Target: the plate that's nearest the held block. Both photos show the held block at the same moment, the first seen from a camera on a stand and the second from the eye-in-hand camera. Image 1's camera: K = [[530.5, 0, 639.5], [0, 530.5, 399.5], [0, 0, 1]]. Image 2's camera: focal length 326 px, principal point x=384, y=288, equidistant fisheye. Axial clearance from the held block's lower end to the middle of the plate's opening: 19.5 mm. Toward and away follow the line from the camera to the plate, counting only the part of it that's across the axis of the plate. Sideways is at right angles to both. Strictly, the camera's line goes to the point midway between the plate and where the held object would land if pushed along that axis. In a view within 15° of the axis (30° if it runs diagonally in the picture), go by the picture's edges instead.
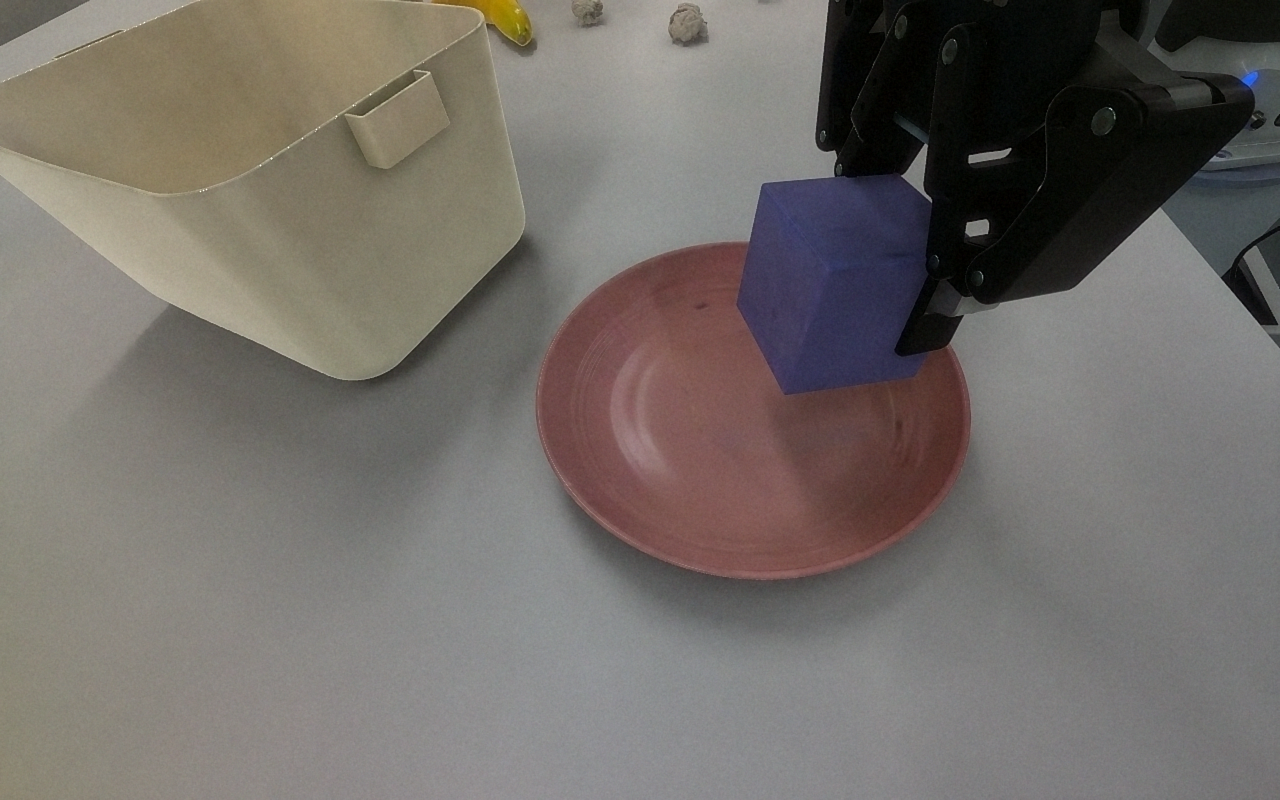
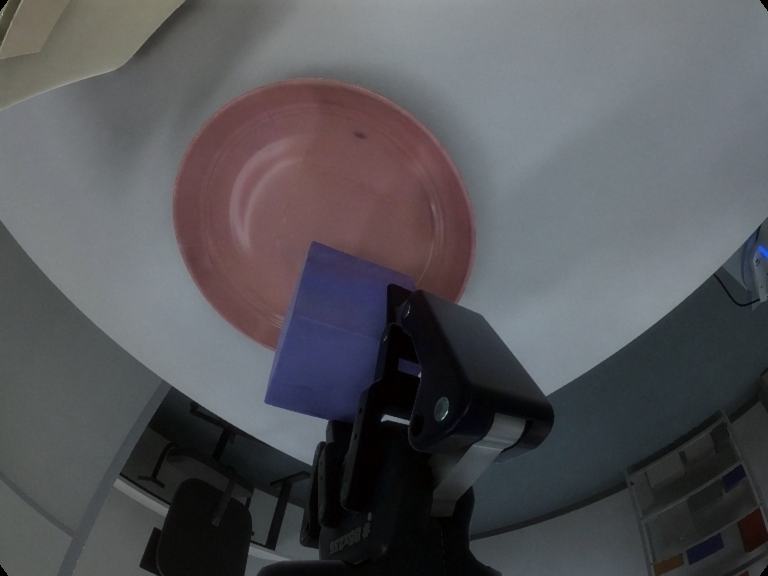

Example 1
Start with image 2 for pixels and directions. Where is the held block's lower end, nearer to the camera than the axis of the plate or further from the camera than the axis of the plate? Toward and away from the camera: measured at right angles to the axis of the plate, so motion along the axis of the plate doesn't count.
further
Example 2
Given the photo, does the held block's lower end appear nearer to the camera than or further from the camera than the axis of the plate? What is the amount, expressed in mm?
7.1 mm further
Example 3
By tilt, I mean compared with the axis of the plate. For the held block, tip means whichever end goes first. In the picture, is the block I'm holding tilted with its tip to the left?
Yes
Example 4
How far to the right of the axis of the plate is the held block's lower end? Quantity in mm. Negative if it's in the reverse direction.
32.9
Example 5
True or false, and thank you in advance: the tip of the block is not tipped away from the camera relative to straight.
False
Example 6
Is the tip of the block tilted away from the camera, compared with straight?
Yes
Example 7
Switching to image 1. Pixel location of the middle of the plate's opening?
x=740, y=370
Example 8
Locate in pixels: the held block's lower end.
x=819, y=339
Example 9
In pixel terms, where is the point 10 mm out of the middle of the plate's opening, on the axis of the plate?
x=741, y=356
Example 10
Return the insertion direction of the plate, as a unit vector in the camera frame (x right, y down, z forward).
[0.10, 0.60, 0.80]
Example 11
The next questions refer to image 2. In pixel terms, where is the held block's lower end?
x=344, y=301
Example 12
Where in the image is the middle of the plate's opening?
x=306, y=251
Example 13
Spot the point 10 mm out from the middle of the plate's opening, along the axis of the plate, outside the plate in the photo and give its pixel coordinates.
x=300, y=259
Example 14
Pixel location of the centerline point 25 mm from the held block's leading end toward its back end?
x=342, y=330
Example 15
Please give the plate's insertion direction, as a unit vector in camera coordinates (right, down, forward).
[0.10, -0.56, 0.82]
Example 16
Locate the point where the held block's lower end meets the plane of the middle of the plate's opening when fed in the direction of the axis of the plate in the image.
x=350, y=282
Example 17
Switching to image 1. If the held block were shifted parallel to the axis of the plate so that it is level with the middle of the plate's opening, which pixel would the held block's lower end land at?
x=812, y=367
